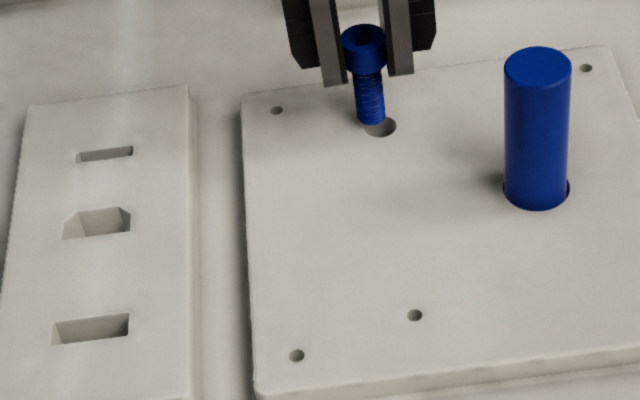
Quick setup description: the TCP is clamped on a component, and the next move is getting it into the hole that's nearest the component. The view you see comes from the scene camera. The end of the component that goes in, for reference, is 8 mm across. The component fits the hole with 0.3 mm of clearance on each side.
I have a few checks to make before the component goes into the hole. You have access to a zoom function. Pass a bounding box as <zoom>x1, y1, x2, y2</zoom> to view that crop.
<zoom>320, 20, 450, 150</zoom>
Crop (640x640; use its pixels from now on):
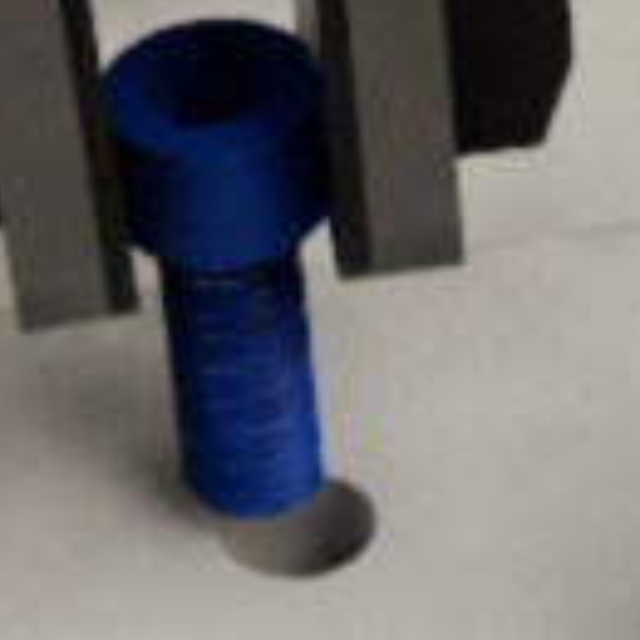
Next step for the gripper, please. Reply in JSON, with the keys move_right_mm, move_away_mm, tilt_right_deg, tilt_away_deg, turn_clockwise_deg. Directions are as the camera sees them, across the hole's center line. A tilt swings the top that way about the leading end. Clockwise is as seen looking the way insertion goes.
{"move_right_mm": 2.2, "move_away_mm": -2.7, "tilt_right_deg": 0, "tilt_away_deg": -1, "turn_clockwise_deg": 0}
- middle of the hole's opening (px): (296, 524)
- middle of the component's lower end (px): (253, 475)
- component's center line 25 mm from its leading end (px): (215, 131)
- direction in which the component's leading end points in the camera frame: [0.11, 0.71, 0.70]
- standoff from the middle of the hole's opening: 1.6 mm
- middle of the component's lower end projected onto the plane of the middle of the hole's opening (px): (255, 496)
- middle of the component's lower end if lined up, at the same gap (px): (294, 503)
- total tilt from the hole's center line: 1°
